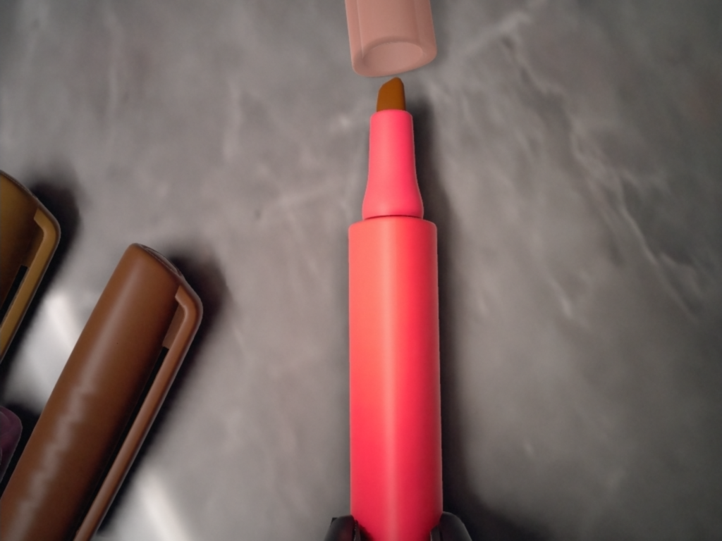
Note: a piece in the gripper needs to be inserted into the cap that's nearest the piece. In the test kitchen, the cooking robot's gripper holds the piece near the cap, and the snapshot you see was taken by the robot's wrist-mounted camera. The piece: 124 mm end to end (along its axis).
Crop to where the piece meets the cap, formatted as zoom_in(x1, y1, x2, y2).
zoom_in(300, 0, 520, 220)
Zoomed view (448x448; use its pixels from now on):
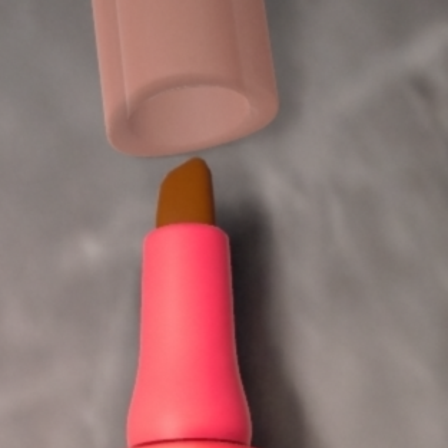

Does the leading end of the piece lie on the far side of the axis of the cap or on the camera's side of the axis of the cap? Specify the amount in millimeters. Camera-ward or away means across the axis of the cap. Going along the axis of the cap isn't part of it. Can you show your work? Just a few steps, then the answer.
Leading end at (190, 156), cap at (188, 118)
Gap along the axis ≈ 4.3 mm
Pushed straight in, it lands at (184, 109)
Its miss has a component of 9.9 px towards the camera
Scale that way ≈ 5.21 px/mm
Offset = 9.9 / 5.21 = 1.9 mm
So: 1.9 mm to the camera's side

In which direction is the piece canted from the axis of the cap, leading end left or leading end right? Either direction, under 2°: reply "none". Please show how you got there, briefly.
Leading end at (190, 156)
20 mm back along its center line: (193, 383)
If it were straight, that would be at (218, 381)
The difference has a component of 25.2 px left
At about 11.75 px/mm, that's 25.2 / 11.75 = 2.1 mm
Its back end leans asin(2.1 / 20) = 6° that way, so its leading end points right
So: Right

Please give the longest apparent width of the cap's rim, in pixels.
121

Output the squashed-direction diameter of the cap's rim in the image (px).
54

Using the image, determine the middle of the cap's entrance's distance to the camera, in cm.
11.1 cm

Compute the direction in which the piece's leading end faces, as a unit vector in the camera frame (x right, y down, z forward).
[-0.01, -1.00, 0.09]
